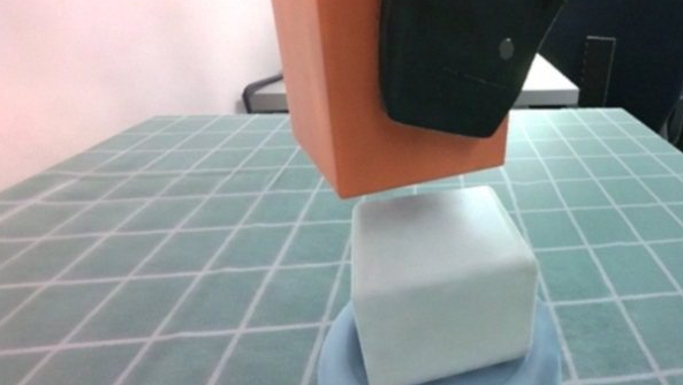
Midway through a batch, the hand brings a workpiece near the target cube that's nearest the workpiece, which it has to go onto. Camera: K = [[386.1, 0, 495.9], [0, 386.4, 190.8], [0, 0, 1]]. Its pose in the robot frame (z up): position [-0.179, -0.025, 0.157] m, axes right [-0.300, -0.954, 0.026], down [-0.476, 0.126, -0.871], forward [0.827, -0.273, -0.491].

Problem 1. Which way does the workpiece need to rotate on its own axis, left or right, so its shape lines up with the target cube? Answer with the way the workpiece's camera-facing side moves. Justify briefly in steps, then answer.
Across its lower end, its midline runs from [312, 165] to [463, 141]
Matched to the target cube, that would run from [310, 155] to [472, 149]
So it's rolled about 19° right
Final answer: left
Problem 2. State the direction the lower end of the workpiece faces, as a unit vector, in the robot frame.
[-0.04, 0.07, -1.00]
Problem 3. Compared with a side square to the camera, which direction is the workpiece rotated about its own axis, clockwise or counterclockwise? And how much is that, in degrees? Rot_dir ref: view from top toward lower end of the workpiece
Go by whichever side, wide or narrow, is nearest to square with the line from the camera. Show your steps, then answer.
Across its lower end, its midline runs from [312, 165] to [463, 141]
Square to the camera, that would run from [311, 153] to [473, 151]
So it's rolled about 23° counterclockwise
Final answer: counterclockwise, 23°
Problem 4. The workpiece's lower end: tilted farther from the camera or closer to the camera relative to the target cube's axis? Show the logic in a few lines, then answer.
If it were straight, the workpiece would be seen about 67° from end-on
It's seen about 69° from end-on
Its top leans 69 - 67 = 2° farther from the camera, so its lower end points closer to the camera
Final answer: closer
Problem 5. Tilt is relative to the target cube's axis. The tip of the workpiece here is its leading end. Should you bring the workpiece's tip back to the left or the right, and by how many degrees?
The right, 4°
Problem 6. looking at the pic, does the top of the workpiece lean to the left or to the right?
right
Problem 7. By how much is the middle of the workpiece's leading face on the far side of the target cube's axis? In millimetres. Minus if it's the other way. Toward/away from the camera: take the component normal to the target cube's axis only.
15.0
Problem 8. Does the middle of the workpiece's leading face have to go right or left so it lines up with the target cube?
right
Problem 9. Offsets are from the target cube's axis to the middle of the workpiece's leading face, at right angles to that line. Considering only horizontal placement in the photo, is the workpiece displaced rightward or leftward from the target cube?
It's displaced leftward.
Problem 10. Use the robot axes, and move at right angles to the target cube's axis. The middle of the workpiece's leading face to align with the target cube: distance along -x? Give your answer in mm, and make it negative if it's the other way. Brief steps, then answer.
Move right ≈ 7.1 mm, along [-0.08, -1.00, 0.00]
Move farther from the camera ≈ -15.0 mm, along [1.00, -0.08, 0.00]
x: 7.1 × -0.08 + -15.0 × 1.0 = -15.6 mm
Final answer: 15.6
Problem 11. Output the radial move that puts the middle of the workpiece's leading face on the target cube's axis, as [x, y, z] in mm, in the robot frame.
[-15.5, -5.9, 0.0]
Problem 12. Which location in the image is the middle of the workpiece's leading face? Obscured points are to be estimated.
[396, 152]
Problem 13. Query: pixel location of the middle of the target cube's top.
[436, 226]
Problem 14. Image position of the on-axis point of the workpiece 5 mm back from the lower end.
[395, 130]
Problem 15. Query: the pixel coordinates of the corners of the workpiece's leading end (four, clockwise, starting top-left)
[292, 138], [429, 122], [505, 166], [340, 202]
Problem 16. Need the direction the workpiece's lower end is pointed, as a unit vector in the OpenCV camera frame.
[-0.08, 0.89, 0.44]
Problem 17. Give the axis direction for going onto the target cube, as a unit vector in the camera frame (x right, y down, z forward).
[-0.03, 0.87, 0.49]
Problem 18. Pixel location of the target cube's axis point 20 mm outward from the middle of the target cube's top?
[431, 136]
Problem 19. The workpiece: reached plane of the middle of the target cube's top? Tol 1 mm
no
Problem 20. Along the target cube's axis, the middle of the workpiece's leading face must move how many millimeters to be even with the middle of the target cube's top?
10.8 mm
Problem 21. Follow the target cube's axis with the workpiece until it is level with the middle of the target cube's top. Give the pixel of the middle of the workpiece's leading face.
[401, 194]
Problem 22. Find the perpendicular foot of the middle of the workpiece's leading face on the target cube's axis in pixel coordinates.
[434, 180]
